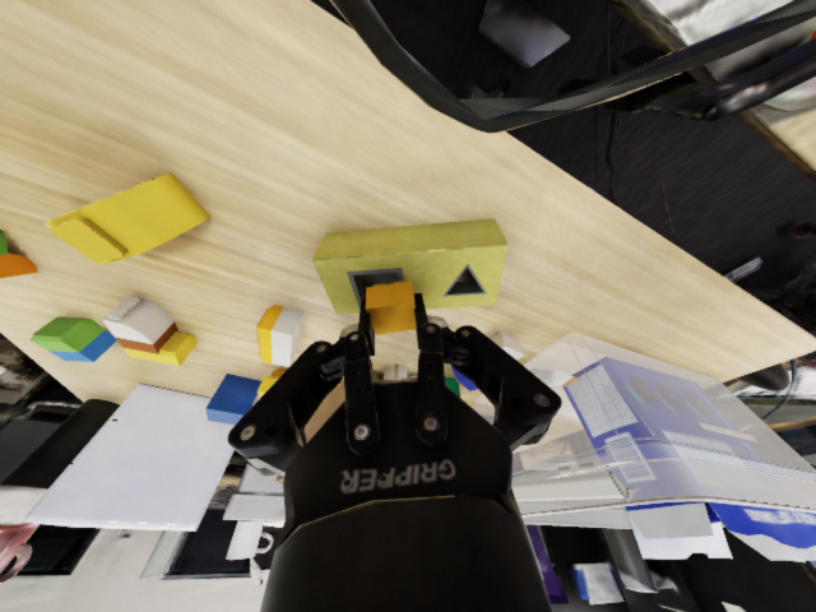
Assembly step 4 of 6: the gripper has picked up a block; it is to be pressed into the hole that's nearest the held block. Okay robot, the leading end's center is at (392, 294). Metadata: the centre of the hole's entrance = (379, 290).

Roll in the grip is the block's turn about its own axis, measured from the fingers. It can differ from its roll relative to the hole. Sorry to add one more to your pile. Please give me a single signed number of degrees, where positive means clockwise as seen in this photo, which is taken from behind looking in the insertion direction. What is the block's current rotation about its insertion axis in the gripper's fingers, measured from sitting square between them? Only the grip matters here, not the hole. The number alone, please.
-4
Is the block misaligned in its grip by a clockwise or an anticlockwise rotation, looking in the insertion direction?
Anticlockwise
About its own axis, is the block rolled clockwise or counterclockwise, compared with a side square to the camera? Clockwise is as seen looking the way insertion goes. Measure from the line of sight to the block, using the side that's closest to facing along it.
Counterclockwise
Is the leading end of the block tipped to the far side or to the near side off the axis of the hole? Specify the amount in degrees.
5° to the near side
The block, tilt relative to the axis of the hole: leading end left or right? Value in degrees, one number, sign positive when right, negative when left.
-7
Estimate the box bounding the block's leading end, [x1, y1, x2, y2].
[370, 279, 411, 307]
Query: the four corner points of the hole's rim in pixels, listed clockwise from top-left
(352, 275), (397, 272), (403, 304), (363, 307)
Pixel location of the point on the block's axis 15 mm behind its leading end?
(393, 310)
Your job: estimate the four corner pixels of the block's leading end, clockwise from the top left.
(370, 284), (407, 279), (411, 302), (378, 307)
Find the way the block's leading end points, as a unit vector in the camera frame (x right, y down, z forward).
[-0.09, -0.78, 0.62]
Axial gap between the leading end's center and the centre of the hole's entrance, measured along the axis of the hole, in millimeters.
2.9 mm
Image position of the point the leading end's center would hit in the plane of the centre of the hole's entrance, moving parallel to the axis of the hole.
(392, 291)
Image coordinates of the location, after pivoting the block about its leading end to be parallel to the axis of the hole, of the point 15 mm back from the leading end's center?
(391, 308)
